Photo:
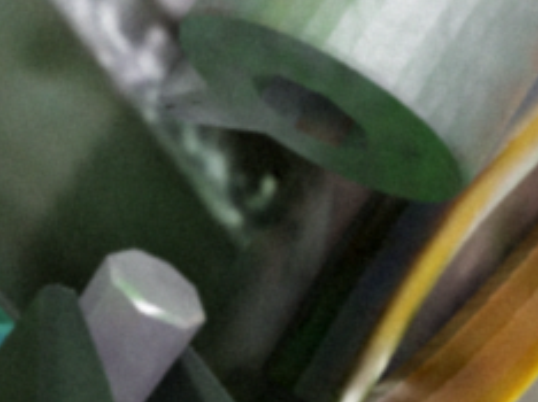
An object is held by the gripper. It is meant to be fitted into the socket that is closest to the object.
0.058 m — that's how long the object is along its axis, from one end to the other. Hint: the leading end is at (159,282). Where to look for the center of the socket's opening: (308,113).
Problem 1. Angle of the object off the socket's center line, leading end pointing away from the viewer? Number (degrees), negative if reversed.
-26

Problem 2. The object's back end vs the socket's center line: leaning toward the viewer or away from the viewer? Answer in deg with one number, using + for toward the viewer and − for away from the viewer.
-26
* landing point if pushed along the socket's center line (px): (284,96)
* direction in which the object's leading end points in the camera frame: [0.48, -0.80, -0.35]
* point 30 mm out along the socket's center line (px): (155,343)
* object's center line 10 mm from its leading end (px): (113,349)
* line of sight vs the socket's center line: 72 deg
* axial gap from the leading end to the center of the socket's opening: 24.5 mm

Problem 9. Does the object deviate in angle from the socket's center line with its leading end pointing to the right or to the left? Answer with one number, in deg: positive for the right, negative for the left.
1
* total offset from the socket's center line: 3.3 mm
